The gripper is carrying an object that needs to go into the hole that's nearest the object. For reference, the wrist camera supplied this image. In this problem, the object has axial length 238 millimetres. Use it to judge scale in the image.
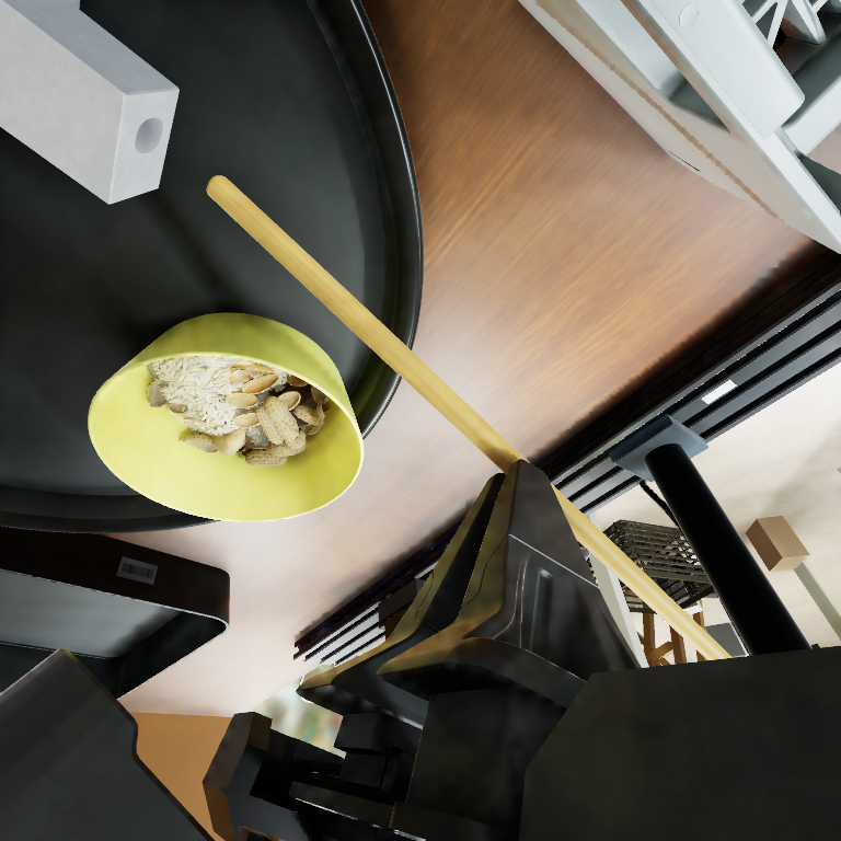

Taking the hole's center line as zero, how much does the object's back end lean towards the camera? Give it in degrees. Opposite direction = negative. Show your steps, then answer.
If it were straight, the object would be seen about 67° from end-on
It's seen about 60° from end-on
Its back end leans 67 - 60 = 7° towards the camera, so its leading end points away from the camera
=> 7

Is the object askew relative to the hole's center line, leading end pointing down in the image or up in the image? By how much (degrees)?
Up, 6°

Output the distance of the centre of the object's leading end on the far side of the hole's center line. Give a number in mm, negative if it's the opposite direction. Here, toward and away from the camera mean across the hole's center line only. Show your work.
Leading end at [214, 183], hole at [149, 135]
Gap along the axis ≈ 19.7 mm
Pushed straight in, it lands at [153, 137]
Its miss has a component of 4.0 px away from the camera
Scale that way ≈ 2.21 px/mm
Offset = 4.0 / 2.21 = 1.8 mm
=> 1.8

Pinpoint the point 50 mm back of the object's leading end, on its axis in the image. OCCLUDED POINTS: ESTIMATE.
[341, 303]

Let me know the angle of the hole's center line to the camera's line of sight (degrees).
61°

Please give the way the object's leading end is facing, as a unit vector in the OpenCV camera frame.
[-0.73, -0.68, -0.06]

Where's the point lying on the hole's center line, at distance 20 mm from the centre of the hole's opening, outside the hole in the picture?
[212, 183]

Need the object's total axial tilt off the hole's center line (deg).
10°
